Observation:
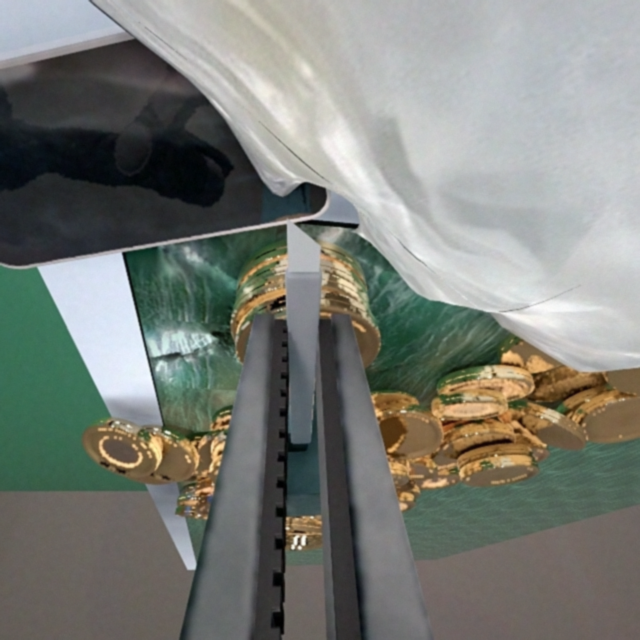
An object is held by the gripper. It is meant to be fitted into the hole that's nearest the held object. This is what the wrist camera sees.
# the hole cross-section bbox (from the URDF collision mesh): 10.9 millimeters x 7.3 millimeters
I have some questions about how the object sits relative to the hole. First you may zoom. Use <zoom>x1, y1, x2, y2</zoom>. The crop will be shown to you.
<zoom>250, 390, 350, 490</zoom>
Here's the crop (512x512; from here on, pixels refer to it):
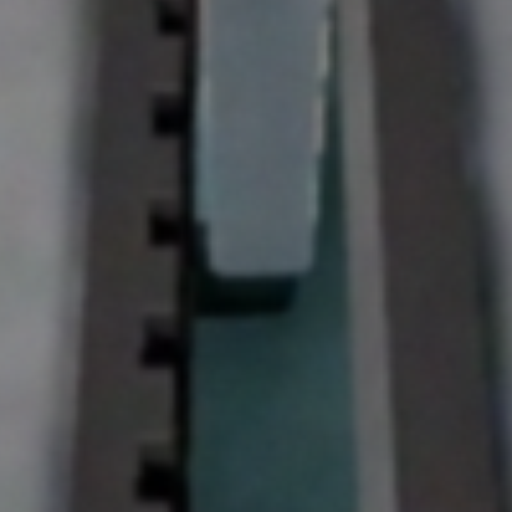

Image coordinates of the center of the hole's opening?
[223, 267]

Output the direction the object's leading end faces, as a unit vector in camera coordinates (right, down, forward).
[-0.05, 0.64, 0.77]

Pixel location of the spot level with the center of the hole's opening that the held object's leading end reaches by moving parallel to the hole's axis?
[259, 294]

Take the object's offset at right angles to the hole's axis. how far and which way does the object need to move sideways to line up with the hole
2.7 mm left

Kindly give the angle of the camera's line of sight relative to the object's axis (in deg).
22°

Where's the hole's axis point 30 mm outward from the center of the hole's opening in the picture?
[221, 95]

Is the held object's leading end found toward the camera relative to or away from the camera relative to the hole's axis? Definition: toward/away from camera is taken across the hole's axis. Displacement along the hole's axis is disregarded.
Toward

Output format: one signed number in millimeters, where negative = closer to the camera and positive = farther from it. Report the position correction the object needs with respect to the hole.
2.0

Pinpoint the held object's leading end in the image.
[260, 254]

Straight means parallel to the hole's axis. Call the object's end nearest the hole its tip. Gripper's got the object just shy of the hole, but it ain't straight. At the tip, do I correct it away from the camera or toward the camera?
Away

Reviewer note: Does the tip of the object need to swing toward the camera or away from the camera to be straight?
The tip needs to swing 2° away from the camera.

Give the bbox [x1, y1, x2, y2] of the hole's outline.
[150, 217, 299, 320]

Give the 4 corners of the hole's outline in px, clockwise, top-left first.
[150, 223], [294, 217], [299, 313], [150, 320]
